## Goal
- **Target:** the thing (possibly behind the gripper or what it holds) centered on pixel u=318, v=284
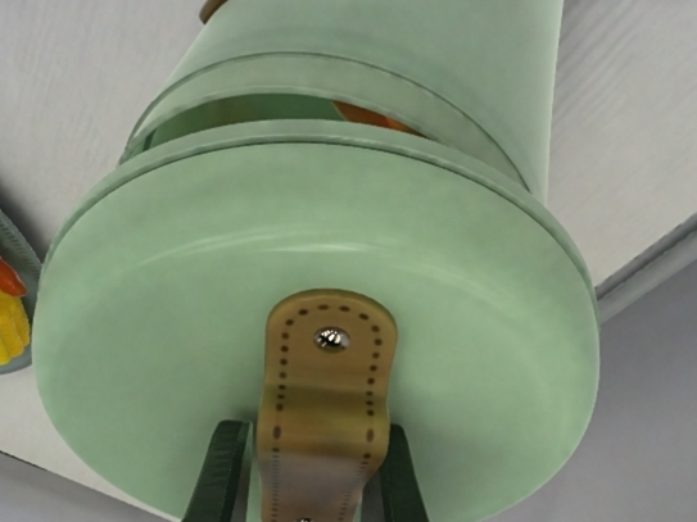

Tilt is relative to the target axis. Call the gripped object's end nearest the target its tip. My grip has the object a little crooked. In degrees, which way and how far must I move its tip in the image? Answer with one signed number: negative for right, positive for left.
-9°

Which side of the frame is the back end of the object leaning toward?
Right

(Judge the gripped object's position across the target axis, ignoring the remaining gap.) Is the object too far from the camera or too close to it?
Too close to the camera, by 9.0 mm.

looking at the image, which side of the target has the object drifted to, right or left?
right

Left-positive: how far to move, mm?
5.7 mm
